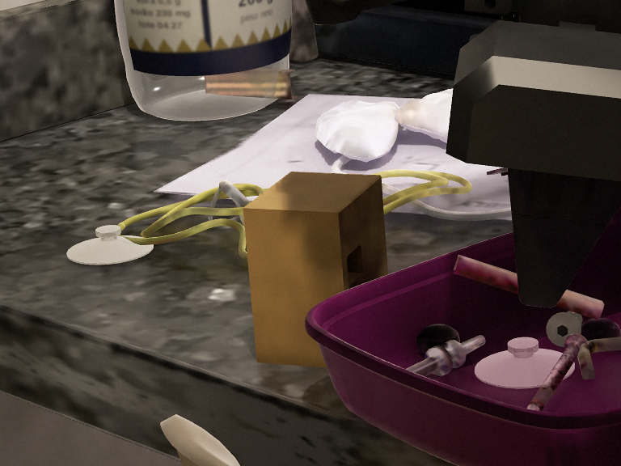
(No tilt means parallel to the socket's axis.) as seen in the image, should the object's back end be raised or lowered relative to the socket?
it should be raised.
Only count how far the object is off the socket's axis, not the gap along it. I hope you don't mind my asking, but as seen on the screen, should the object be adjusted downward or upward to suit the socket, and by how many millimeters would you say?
Downward, 2.1 mm
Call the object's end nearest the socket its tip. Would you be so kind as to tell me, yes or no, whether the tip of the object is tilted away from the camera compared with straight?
No
